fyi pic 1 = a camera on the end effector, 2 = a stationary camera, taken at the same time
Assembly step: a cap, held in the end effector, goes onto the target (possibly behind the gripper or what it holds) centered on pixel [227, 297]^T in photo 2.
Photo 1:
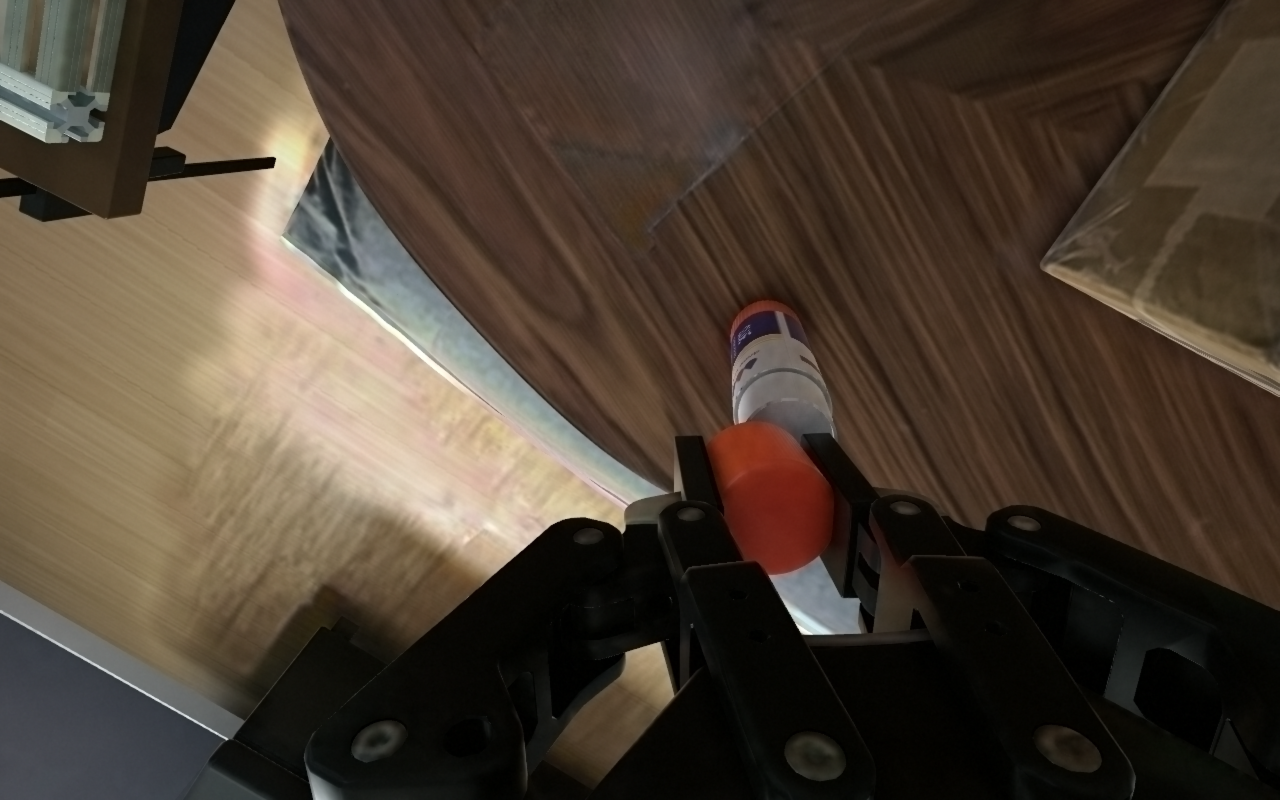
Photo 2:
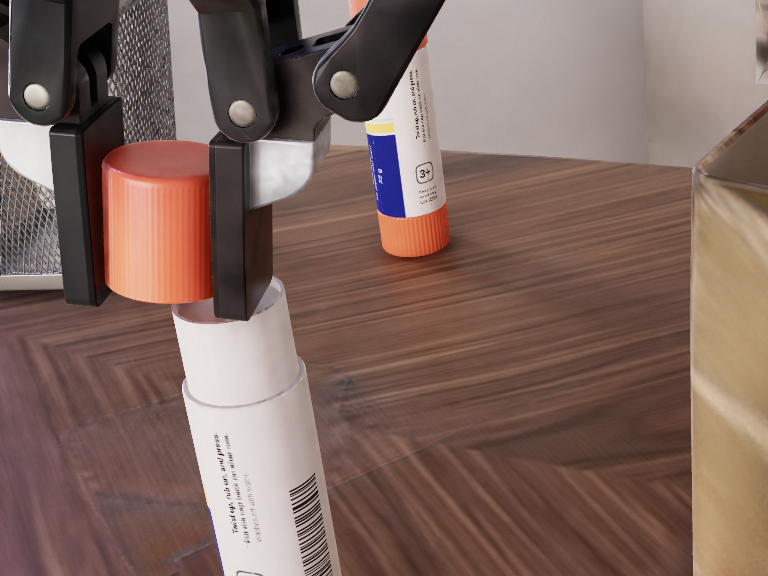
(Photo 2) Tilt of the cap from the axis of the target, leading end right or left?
left
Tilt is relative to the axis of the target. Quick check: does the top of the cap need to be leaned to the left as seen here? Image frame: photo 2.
Yes.
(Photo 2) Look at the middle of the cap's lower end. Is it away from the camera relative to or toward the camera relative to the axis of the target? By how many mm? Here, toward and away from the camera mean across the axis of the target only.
toward, 1.4 mm
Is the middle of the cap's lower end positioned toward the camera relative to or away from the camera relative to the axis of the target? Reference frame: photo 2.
toward
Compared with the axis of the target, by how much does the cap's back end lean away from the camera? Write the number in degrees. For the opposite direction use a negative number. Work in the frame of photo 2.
+1
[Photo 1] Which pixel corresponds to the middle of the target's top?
(788, 442)
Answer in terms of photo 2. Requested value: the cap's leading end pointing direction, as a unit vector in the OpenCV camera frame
[-0.05, 0.92, 0.39]
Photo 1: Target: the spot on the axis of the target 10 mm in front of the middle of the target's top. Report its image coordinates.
(792, 460)
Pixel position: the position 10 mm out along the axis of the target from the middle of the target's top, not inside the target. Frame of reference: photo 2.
(219, 253)
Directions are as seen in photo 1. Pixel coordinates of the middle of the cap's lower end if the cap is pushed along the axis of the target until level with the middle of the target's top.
(749, 460)
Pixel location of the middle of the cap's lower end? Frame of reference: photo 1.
(751, 473)
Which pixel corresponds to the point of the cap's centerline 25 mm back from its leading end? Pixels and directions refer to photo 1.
(775, 519)
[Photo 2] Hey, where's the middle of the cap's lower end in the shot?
(171, 277)
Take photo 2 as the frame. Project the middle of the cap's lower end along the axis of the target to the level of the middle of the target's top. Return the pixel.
(178, 310)
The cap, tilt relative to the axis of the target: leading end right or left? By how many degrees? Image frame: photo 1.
left, 10°
